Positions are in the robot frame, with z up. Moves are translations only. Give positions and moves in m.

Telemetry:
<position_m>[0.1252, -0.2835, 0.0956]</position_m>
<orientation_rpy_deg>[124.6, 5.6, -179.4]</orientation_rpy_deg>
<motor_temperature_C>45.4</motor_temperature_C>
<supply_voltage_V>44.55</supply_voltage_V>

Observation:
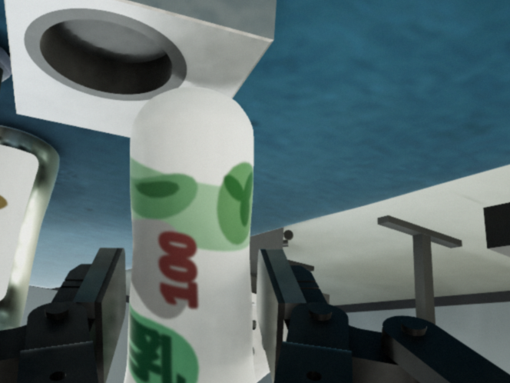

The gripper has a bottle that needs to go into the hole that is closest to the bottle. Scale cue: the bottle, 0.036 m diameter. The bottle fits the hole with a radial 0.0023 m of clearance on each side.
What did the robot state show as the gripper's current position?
[0.1252, -0.2835, 0.0956]

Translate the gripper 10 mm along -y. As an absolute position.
[0.1252, -0.2935, 0.0956]
